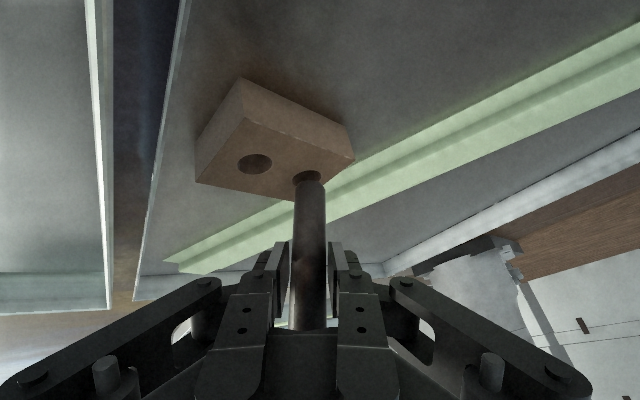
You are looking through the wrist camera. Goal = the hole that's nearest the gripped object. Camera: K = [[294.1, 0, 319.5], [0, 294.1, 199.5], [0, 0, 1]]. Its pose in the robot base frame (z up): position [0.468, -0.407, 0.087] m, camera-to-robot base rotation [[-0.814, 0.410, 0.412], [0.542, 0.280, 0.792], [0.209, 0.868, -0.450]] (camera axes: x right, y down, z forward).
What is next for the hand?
Tilt the gripped object's tail end 13 degrees right and 3 degrees towards the camera, pivoting on its leading end. Move the gripped object 1.1 mm left and 8.9 mm away from the camera. Then push it straight in.
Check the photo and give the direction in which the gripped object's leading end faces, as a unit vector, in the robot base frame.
[-0.22, 0.06, -0.97]
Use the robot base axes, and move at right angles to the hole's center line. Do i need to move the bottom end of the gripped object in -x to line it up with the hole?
no
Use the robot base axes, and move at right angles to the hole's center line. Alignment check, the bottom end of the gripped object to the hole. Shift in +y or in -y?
+y
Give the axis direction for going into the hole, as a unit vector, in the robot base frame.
[0.00, 0.00, -1.00]
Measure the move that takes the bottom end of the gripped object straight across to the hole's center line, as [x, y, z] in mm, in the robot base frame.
[5.3, 7.2, 0.0]
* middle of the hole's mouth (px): (306, 178)
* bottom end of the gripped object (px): (310, 186)
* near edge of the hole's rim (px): (304, 170)
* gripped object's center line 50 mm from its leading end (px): (308, 272)
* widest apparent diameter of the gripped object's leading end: 28 px
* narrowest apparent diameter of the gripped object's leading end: 12 px
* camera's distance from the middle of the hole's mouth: 18.6 cm
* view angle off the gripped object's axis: 64 degrees
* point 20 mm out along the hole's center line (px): (313, 206)
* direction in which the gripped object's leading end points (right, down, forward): [0.01, -0.92, 0.40]
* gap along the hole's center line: 10.7 mm
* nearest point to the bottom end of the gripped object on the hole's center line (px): (310, 193)
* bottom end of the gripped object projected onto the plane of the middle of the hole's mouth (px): (306, 171)
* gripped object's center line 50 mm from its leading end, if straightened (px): (329, 269)
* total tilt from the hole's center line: 13 degrees
